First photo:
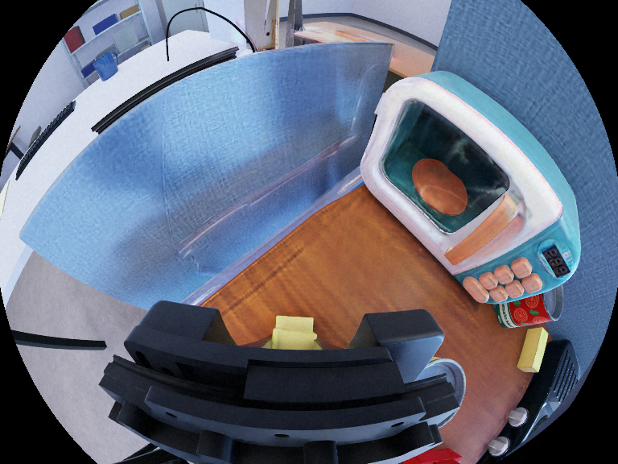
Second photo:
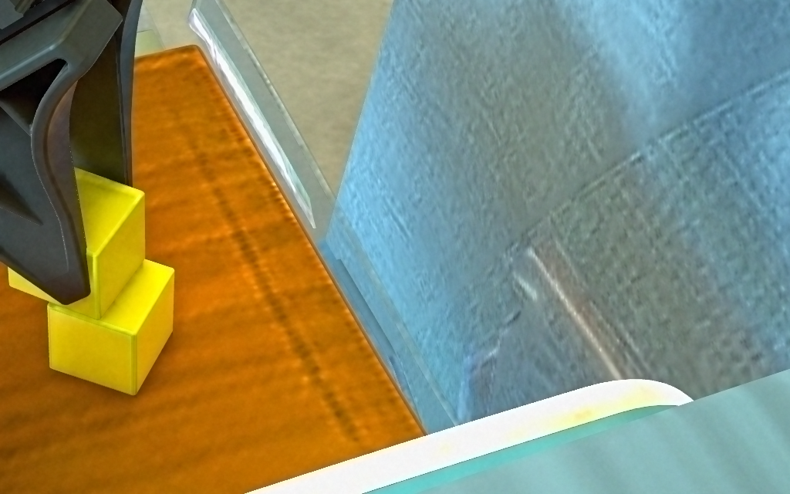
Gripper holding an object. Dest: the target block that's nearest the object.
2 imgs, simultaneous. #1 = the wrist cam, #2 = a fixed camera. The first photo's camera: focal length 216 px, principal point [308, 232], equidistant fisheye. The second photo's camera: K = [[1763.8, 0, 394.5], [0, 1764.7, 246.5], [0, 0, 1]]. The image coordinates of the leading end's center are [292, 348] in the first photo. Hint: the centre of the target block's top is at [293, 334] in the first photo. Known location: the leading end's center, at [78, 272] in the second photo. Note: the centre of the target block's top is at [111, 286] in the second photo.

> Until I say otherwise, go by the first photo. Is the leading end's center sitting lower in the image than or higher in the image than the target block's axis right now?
lower

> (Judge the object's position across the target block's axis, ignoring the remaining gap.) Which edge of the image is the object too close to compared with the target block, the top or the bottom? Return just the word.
bottom
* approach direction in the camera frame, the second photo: [-0.10, 0.69, 0.72]
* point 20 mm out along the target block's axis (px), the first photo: [293, 336]
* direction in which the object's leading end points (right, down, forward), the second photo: [-0.09, 0.67, 0.74]
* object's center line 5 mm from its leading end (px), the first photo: [292, 348]
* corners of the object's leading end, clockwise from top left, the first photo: [276, 326], [313, 331], [309, 368], [272, 364]
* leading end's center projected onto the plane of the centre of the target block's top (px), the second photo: [78, 274]
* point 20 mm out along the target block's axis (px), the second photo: [110, 240]

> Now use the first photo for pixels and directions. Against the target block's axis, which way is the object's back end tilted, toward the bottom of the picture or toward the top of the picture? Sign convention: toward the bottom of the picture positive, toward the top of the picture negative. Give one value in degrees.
0

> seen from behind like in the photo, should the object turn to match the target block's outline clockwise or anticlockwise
anticlockwise
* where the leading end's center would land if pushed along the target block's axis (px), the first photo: [292, 347]
